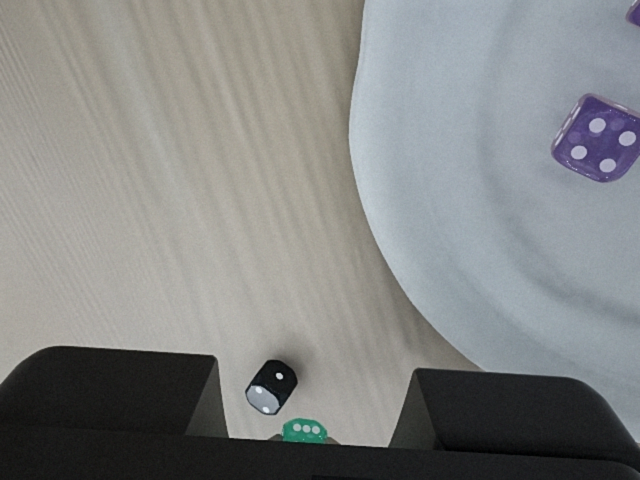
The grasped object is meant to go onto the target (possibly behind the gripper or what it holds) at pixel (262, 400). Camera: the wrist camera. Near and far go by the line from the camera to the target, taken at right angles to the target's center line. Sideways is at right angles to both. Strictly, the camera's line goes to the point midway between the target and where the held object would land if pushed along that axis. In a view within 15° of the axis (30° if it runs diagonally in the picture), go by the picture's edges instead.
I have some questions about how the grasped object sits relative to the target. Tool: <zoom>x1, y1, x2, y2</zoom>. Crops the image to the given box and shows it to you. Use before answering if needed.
<zoom>180, 240, 420, 480</zoom>
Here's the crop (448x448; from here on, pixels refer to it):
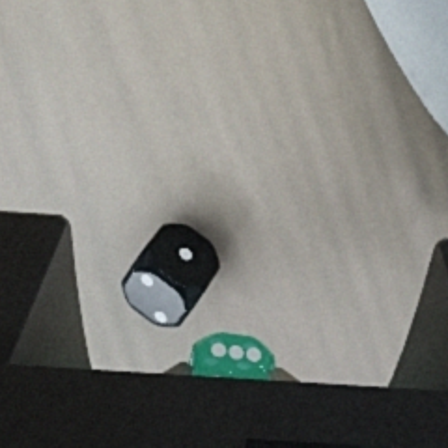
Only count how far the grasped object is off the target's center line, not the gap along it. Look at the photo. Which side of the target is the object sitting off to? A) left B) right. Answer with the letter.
B
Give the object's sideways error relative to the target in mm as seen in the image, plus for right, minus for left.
+17 mm
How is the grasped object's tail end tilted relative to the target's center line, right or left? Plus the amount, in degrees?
24° right
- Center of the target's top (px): (153, 298)
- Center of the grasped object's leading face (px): (230, 353)
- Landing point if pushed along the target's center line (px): (240, 335)
